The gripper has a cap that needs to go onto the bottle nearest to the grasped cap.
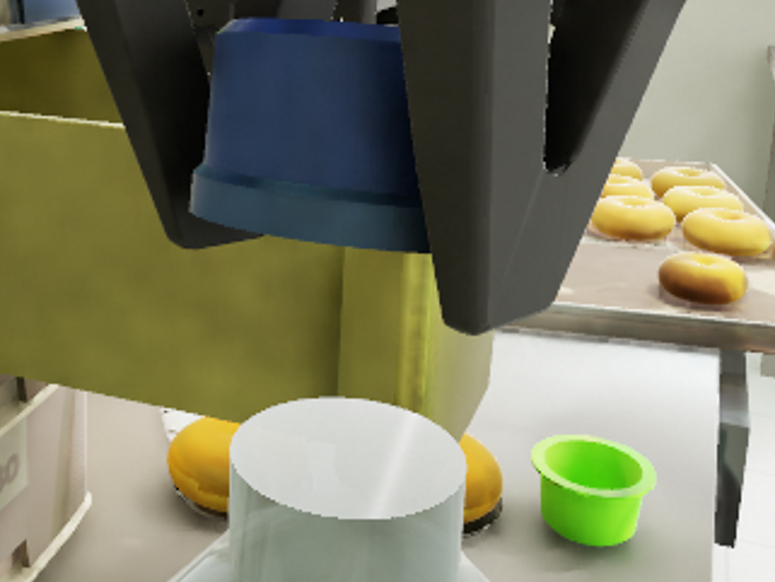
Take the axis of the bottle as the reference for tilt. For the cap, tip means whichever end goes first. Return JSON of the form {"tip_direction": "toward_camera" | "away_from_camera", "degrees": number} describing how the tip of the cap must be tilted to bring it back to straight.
{"tip_direction": "away_from_camera", "degrees": 10}

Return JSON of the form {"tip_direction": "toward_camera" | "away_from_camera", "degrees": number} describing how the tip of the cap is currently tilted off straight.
{"tip_direction": "toward_camera", "degrees": 10}

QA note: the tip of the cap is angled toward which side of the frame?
Left

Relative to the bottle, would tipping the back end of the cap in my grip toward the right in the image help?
No
